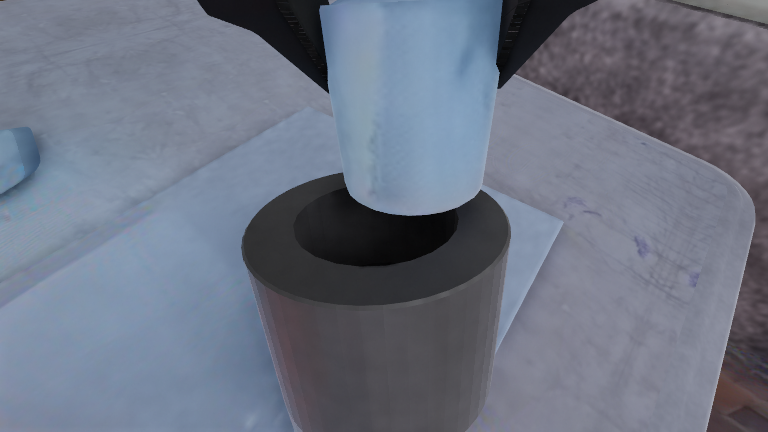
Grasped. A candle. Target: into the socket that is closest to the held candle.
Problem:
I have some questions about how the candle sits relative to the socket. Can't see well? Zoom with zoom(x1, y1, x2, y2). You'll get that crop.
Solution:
zoom(150, 0, 580, 430)
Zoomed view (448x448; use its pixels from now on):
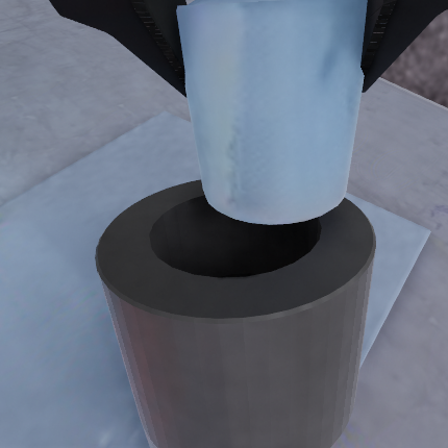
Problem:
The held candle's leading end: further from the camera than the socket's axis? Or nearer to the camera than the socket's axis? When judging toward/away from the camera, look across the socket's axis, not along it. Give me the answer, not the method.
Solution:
further
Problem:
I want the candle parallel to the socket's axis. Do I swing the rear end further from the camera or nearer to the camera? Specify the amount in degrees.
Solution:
0°
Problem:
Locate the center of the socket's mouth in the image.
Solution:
(235, 225)
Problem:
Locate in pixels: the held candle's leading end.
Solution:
(274, 193)
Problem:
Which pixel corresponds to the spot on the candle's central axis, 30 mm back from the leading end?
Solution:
(272, 59)
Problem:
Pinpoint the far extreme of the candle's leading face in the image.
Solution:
(270, 167)
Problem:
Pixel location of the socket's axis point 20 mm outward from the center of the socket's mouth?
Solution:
(228, 140)
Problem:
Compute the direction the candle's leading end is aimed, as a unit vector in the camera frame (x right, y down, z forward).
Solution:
[0.05, 0.87, 0.49]
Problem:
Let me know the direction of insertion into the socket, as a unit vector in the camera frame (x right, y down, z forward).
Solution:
[0.05, 0.87, 0.49]
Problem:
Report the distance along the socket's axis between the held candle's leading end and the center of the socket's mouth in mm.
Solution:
3.7 mm
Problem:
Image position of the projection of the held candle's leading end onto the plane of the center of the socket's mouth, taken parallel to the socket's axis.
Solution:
(274, 207)
